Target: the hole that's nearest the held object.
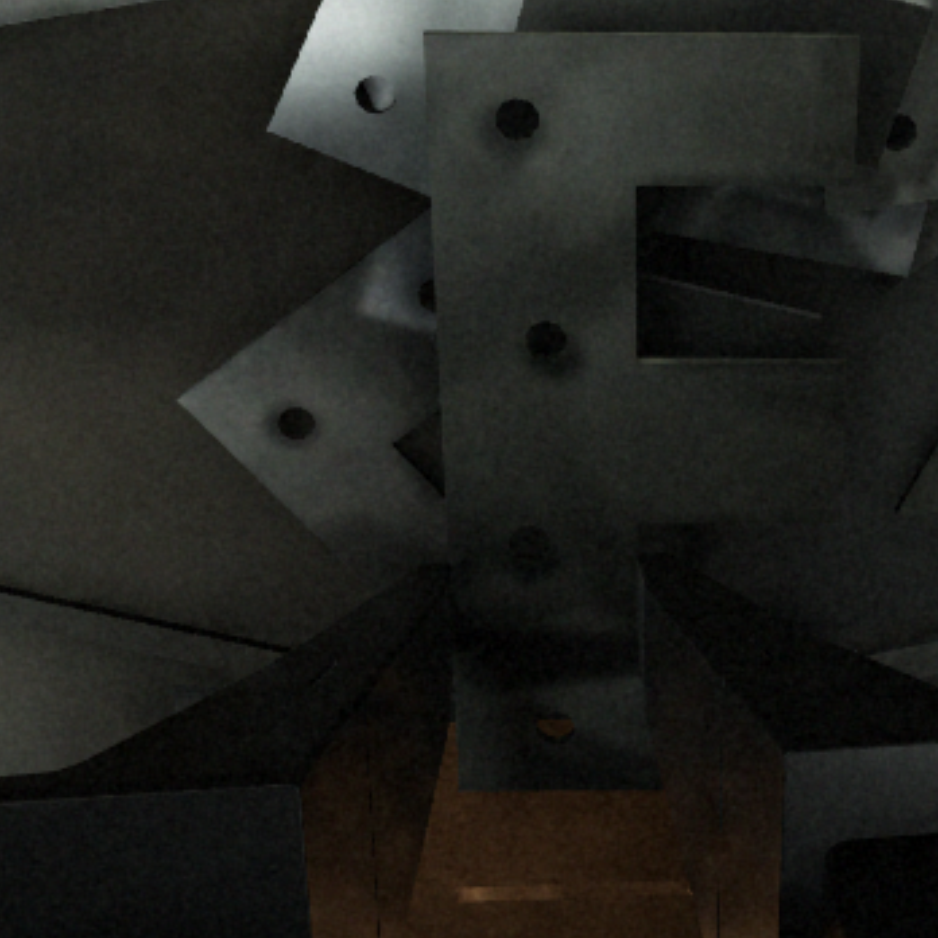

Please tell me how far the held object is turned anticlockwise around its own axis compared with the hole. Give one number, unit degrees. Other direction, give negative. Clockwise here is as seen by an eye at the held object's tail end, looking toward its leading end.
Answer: -3
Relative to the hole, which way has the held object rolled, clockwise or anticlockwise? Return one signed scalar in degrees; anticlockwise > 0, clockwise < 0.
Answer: -3
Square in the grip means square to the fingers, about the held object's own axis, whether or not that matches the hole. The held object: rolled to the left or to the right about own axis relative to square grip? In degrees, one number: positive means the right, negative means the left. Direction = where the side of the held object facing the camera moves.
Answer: -6
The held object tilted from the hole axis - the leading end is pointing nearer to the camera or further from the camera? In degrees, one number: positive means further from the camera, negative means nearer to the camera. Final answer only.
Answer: -1
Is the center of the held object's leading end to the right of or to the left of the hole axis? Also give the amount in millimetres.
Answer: 0.4 mm left
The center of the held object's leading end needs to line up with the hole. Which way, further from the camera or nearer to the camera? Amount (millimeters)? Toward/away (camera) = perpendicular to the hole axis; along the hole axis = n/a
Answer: 5.5 mm nearer
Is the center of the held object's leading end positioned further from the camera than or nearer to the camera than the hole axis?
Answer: Further
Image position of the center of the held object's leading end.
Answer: (644, 787)
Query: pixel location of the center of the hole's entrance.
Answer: (646, 888)
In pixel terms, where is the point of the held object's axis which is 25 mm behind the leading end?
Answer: (644, 624)
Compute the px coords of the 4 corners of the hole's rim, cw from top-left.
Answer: (456, 888), (832, 874), (835, 888), (454, 902)
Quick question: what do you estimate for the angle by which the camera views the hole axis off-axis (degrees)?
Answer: 45
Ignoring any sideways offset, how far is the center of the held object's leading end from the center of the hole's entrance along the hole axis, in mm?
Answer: 11.5 mm
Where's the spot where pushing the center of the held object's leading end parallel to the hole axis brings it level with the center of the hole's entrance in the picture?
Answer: (643, 856)
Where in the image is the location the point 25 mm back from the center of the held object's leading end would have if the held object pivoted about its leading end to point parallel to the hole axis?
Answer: (647, 627)
